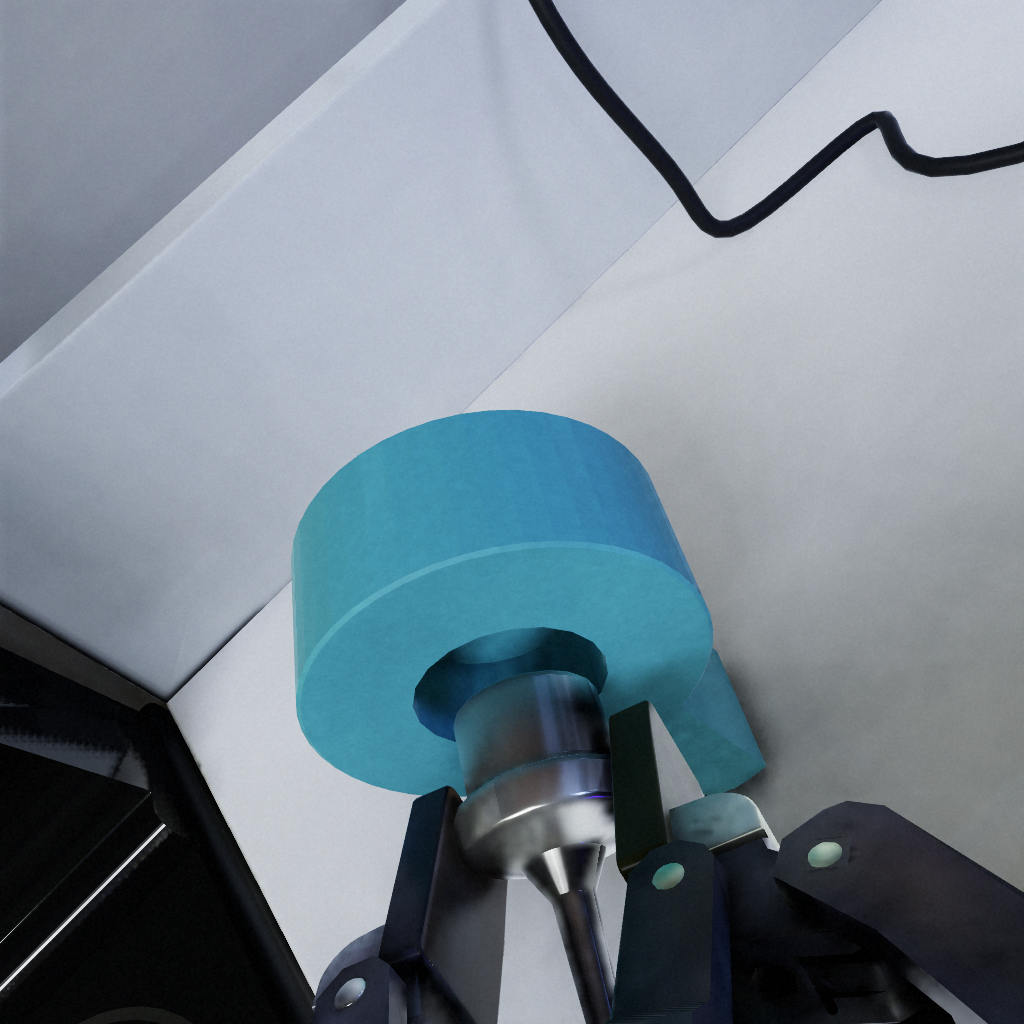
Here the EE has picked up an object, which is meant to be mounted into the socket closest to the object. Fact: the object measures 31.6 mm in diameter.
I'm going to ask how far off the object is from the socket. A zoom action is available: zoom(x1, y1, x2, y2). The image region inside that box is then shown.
zoom(250, 444, 830, 1024)
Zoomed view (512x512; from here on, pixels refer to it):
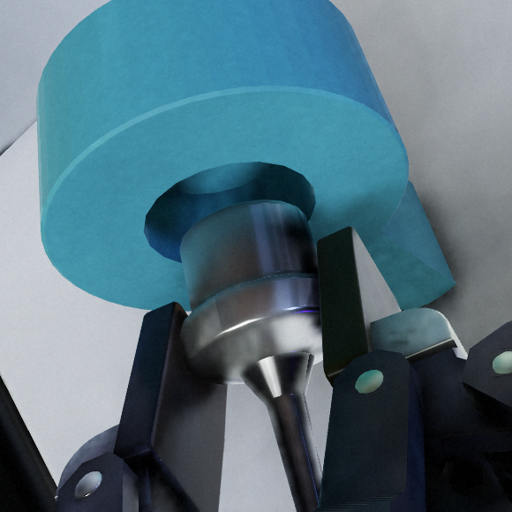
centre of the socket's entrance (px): (231, 217)
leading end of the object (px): (242, 231)
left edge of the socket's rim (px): (145, 238)
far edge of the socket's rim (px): (241, 261)
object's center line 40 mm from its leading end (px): (296, 442)
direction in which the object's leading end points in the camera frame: [-0.22, -0.75, 0.62]
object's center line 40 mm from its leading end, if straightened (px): (291, 436)
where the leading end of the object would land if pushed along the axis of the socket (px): (240, 222)

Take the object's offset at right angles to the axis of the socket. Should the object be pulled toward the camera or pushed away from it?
pulled

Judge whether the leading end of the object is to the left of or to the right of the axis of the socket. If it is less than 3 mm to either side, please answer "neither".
neither

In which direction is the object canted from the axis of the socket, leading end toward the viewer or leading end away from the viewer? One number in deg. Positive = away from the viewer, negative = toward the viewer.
-6

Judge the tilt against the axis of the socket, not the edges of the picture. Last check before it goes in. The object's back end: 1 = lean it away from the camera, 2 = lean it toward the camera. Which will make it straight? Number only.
2

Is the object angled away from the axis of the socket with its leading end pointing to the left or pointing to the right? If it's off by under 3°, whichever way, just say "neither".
neither
